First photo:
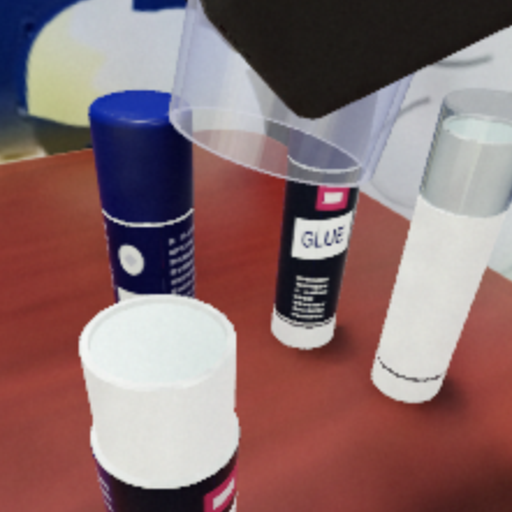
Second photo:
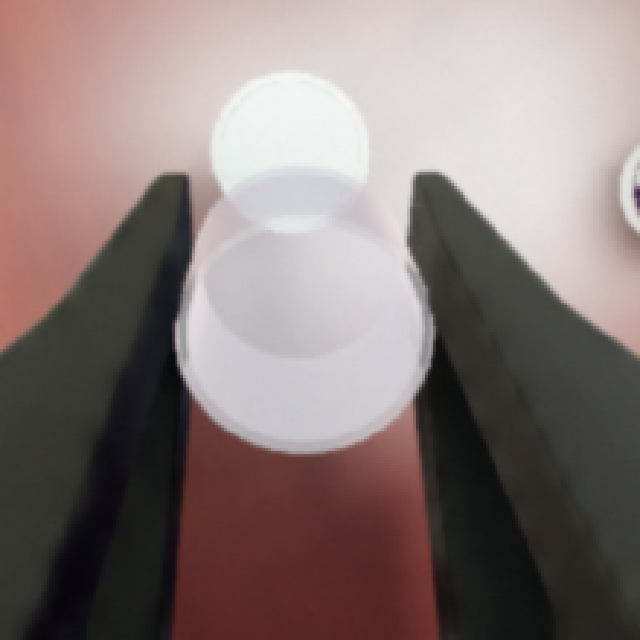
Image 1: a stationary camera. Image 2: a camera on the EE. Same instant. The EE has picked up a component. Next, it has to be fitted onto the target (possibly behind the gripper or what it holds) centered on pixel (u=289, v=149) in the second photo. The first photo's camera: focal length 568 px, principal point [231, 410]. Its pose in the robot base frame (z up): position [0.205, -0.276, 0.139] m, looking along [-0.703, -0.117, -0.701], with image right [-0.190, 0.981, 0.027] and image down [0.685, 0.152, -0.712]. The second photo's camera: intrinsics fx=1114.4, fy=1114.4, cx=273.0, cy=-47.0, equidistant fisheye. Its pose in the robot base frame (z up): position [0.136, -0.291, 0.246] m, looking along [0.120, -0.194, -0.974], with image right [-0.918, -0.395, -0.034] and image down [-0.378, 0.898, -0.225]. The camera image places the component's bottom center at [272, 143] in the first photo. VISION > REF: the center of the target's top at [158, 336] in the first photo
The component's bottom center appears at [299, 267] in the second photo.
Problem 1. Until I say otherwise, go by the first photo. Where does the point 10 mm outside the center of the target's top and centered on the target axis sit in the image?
[153, 275]
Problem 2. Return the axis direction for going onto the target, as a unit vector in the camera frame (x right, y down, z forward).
[-0.03, 0.71, 0.70]
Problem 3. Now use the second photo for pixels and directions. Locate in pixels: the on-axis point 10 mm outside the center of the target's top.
[288, 146]
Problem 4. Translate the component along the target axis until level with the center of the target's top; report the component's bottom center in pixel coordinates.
[301, 258]
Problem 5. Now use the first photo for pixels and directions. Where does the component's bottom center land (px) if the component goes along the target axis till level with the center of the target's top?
[259, 319]
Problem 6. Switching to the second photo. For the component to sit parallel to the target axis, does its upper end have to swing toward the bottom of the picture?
no
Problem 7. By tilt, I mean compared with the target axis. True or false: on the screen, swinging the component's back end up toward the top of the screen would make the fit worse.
False
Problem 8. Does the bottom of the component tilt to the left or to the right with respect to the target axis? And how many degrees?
left, 2 degrees
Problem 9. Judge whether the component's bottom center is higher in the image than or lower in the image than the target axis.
lower
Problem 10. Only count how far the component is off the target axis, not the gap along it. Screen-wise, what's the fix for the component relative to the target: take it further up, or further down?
Take it further up on the screen.
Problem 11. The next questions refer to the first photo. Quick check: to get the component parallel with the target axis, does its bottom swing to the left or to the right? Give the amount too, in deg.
right, 13 degrees
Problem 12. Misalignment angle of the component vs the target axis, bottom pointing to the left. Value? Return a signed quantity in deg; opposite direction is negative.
+13
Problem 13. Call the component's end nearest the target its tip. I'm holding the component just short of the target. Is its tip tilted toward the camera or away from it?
Toward the camera.
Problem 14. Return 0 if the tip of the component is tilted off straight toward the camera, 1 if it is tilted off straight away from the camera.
0
